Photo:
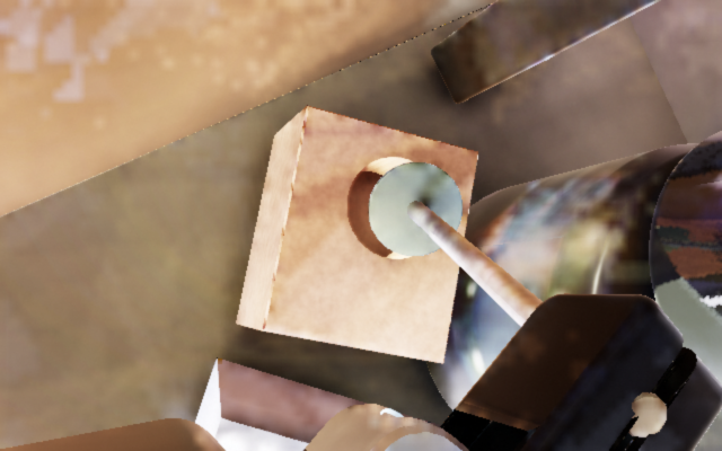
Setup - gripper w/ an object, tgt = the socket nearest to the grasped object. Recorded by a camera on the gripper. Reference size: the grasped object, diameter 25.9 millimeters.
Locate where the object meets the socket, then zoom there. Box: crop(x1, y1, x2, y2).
crop(250, 1, 700, 451)
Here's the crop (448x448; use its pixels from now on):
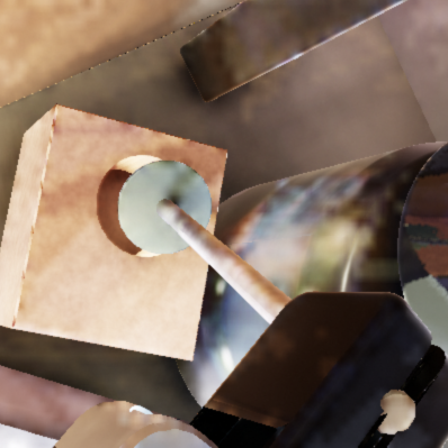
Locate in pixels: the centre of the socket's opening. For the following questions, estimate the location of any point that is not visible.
(145, 205)
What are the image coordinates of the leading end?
(164, 206)
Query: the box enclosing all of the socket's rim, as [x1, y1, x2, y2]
[96, 155, 192, 256]
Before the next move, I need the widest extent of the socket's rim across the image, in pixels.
102 px
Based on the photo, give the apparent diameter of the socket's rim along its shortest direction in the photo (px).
95 px
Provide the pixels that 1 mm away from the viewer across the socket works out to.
3.3
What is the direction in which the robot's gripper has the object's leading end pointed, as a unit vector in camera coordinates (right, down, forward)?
[-0.12, -0.19, 0.97]
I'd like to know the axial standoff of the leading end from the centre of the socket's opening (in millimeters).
10.1 mm
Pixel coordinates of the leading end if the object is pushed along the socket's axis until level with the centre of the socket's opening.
(150, 210)
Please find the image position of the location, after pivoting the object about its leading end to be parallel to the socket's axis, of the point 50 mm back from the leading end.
(251, 184)
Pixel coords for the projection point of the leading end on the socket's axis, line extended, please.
(158, 202)
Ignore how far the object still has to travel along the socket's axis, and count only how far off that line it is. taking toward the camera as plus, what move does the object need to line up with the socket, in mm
+1.3 mm
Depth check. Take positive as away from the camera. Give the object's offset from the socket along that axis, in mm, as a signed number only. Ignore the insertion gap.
+1.3
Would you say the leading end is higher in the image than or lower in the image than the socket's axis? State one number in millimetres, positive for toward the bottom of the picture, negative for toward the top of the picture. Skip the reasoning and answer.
1.7
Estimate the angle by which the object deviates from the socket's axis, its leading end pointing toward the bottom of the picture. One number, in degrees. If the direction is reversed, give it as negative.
-12
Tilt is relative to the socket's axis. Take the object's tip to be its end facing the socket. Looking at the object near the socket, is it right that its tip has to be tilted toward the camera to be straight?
Yes
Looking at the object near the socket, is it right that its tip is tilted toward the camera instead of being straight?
No
